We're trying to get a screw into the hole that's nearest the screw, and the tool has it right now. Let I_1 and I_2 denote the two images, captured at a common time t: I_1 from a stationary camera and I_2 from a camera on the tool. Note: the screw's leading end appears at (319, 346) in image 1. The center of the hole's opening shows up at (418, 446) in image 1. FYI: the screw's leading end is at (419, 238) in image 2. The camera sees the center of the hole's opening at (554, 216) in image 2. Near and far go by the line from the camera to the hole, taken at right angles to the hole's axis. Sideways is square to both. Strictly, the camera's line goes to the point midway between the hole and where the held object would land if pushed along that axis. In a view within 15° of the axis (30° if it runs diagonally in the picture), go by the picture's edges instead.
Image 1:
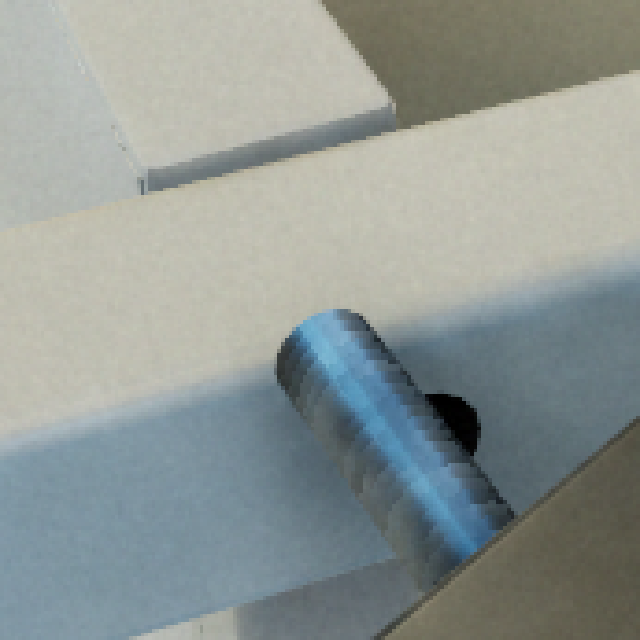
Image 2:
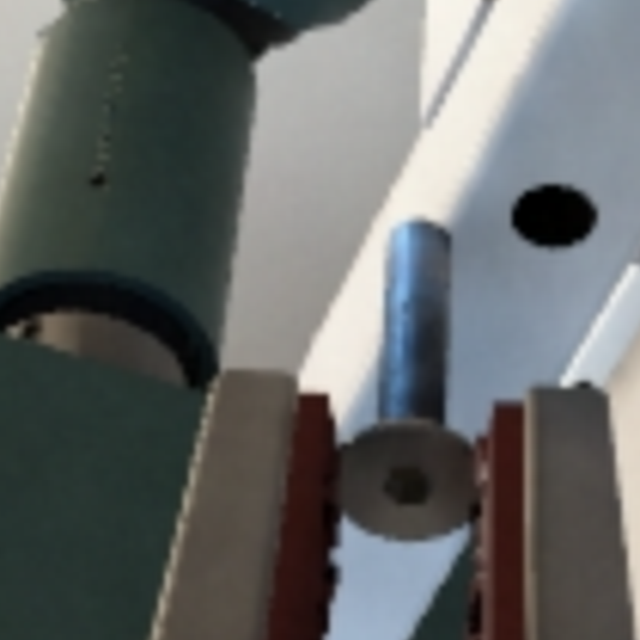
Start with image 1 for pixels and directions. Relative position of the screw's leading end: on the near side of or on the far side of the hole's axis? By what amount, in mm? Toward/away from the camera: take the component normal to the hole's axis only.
near side, 9.9 mm
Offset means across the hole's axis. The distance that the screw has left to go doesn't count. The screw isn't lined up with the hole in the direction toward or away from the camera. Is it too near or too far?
Too near
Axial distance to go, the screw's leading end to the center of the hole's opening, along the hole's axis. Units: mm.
1.1 mm
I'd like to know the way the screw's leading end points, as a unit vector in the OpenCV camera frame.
[-0.40, -0.40, 0.82]
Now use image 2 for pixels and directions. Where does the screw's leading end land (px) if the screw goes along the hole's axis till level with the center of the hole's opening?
(420, 228)
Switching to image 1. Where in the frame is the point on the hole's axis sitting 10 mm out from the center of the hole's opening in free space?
(507, 595)
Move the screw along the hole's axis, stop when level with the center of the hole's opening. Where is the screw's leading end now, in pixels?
(310, 331)
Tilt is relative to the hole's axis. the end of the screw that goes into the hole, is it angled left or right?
left
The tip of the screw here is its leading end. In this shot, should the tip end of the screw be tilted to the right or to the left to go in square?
It should be tilted to the right.
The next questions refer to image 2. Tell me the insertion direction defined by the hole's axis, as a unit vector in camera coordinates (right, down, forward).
[0.02, -0.57, 0.82]
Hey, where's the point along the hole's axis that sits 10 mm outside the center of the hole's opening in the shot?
(555, 312)
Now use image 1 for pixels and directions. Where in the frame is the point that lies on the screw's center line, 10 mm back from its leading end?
(421, 487)
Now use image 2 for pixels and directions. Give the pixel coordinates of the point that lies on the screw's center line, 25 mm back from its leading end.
(408, 478)
